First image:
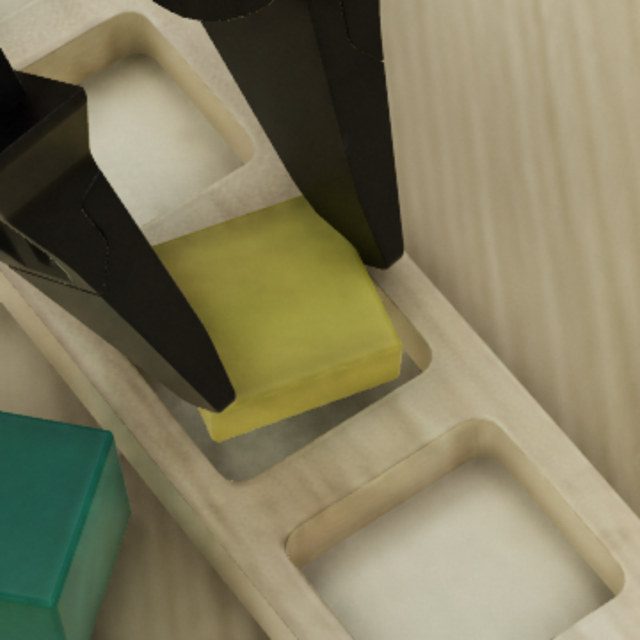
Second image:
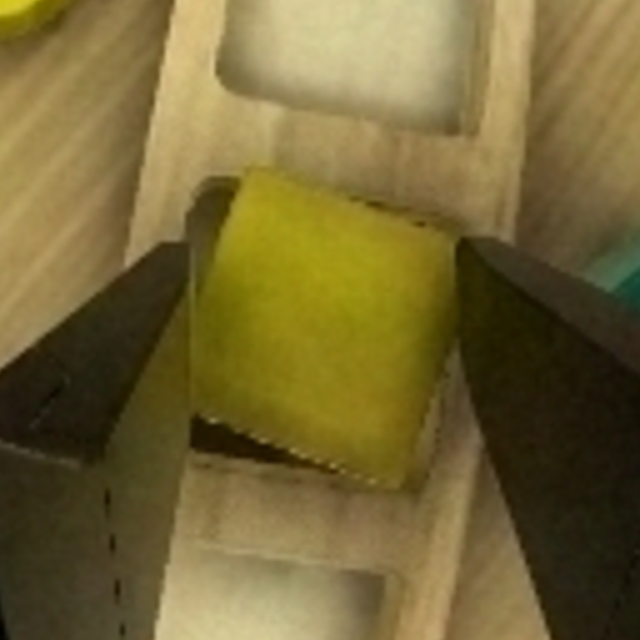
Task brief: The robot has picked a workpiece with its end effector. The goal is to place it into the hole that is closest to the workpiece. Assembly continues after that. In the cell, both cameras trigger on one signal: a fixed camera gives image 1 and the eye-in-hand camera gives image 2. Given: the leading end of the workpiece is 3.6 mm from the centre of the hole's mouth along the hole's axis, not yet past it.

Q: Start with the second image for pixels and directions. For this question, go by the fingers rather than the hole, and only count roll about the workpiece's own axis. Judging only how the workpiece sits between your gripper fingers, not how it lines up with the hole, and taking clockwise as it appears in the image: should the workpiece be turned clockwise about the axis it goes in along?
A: No

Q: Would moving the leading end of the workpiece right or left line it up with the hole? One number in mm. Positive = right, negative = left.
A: 0.0

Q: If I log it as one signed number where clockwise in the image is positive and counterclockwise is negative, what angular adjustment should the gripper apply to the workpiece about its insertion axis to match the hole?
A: -11.6°

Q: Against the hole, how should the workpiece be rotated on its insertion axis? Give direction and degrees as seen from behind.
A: Anticlockwise 11.6°

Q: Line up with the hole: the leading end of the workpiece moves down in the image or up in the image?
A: down

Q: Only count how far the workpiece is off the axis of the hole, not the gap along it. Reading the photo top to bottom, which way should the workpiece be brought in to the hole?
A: Toward the bottom

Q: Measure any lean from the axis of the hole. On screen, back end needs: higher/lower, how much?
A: Lower, 8.0°
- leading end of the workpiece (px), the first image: (270, 330)
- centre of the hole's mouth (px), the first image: (269, 340)
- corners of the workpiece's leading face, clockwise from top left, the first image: (139, 281), (324, 218), (401, 379), (213, 446)
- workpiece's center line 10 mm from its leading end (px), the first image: (271, 299)
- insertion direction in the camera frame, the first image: [0.03, 0.57, 0.82]
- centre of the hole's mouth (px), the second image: (312, 337)
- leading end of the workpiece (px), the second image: (315, 332)
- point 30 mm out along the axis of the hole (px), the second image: (348, 343)
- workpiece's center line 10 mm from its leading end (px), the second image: (323, 322)
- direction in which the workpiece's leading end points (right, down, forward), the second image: [0.03, 0.33, 0.94]
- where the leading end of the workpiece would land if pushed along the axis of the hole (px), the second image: (312, 332)
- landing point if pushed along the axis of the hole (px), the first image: (272, 343)

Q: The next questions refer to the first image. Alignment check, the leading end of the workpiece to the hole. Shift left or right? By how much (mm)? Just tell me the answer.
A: 0.4 mm left
